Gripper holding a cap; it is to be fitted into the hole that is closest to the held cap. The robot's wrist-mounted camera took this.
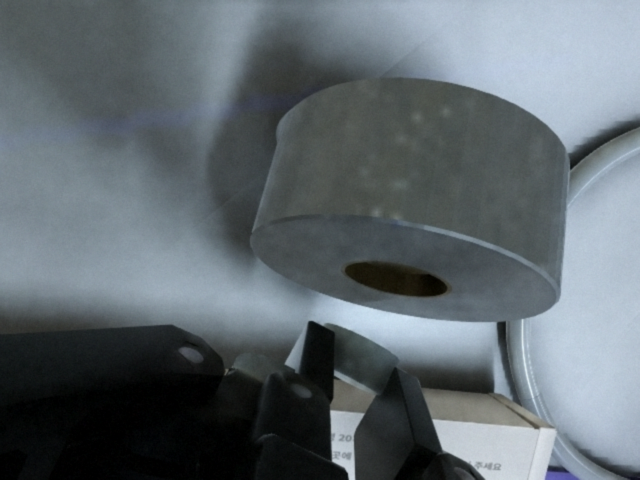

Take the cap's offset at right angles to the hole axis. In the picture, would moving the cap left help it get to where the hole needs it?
No
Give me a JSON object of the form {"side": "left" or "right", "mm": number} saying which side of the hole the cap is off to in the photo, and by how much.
{"side": "left", "mm": 5}
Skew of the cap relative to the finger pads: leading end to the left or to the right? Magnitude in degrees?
Right, 1 degree
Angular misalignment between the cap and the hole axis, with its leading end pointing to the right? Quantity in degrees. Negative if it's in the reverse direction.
14
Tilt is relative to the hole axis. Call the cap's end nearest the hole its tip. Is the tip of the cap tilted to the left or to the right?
The tip is tilted to the right.
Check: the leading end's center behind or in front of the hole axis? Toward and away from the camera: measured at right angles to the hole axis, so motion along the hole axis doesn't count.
Behind
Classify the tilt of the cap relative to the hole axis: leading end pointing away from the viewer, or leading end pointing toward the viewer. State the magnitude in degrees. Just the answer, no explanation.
0 degrees
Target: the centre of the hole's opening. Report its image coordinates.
x=395, y=280
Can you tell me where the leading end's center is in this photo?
x=361, y=342
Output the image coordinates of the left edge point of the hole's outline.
x=344, y=270
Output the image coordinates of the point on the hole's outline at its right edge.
x=446, y=290
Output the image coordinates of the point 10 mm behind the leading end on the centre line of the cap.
x=344, y=378
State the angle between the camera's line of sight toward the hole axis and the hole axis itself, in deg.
74 degrees
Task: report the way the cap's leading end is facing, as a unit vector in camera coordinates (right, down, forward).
[0.45, -0.85, 0.28]
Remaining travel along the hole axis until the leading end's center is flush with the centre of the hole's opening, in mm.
14 mm
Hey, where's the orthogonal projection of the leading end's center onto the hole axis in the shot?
x=384, y=337
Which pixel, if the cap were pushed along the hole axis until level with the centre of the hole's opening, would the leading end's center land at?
x=371, y=292
